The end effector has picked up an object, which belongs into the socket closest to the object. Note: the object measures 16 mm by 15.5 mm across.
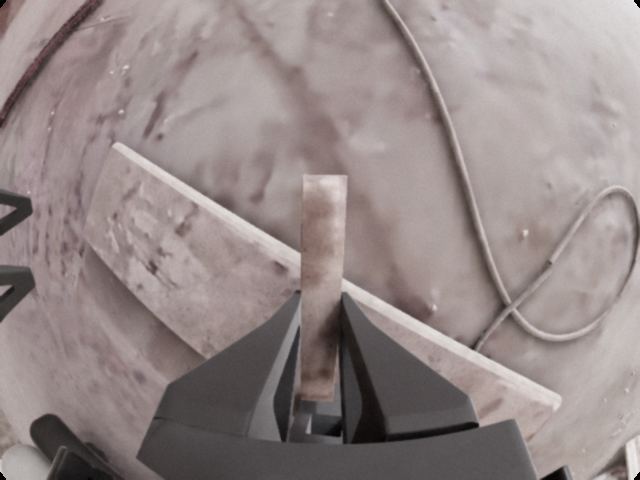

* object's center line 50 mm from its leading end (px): (320, 309)
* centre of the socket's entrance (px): (325, 424)

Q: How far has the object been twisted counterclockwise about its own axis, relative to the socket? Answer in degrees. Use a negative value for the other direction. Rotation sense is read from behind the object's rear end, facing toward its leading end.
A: 6

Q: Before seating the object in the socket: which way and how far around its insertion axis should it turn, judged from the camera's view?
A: clockwise 6°
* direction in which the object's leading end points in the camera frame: [-0.03, 0.97, 0.23]

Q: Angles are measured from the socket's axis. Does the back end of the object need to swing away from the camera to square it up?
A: Yes

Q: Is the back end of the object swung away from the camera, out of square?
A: No

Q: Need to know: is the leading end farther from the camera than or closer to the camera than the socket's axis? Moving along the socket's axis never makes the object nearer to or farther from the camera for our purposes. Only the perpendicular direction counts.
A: farther

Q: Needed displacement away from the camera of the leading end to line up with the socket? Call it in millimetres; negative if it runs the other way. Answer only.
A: -10
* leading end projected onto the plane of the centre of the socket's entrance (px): (316, 412)
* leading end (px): (317, 391)

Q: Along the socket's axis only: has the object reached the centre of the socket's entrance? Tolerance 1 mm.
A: no
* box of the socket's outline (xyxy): [305, 413, 343, 437]
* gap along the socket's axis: 15 mm
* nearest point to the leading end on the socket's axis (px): (326, 403)
